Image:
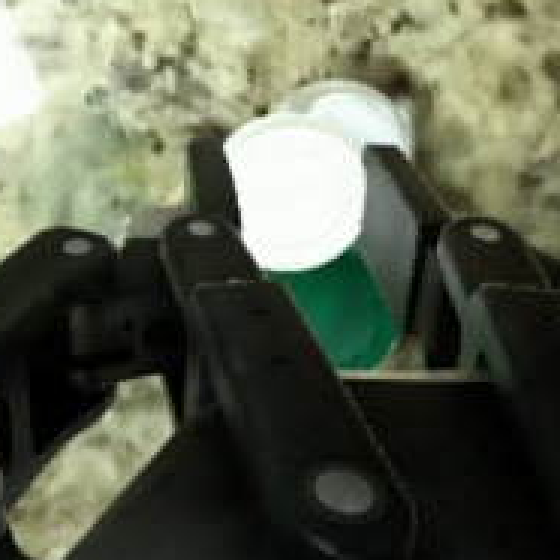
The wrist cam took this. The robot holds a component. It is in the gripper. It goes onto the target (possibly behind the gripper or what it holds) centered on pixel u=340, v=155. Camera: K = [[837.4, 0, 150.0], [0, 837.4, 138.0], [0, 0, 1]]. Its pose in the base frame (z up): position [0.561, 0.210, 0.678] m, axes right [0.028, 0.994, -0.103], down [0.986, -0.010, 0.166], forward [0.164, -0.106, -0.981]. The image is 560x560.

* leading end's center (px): (286, 186)
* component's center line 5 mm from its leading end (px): (289, 196)
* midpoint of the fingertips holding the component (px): (286, 182)
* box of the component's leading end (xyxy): [208, 113, 363, 255]
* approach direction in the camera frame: [0.10, -0.17, 0.98]
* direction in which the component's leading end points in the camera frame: [0.00, -0.36, 0.93]
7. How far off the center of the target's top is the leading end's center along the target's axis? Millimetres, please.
Unclear when looking along the axis: probably 0 to 14 mm. A look from the side would settle it.
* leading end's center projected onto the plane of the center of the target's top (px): (283, 175)
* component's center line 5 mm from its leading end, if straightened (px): (287, 192)
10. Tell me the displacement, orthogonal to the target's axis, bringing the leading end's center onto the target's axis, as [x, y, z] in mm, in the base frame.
[-4.3, 12.1, 0.0]
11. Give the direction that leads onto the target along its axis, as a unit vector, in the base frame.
[0.00, 0.00, -1.00]
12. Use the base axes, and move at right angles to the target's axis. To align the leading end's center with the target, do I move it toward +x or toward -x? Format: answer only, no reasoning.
-x
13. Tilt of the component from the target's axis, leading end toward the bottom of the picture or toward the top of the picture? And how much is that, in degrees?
up, 11.3°
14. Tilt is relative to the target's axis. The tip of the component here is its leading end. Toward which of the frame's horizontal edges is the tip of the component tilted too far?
Toward the top edge
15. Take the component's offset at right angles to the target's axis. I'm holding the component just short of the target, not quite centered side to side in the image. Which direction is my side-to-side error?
Leftward.
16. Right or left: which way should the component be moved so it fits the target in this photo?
right
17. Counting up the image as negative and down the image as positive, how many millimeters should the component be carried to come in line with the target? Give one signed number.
-5 mm
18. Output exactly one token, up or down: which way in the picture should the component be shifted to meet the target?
up
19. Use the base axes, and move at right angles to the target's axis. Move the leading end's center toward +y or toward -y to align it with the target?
+y
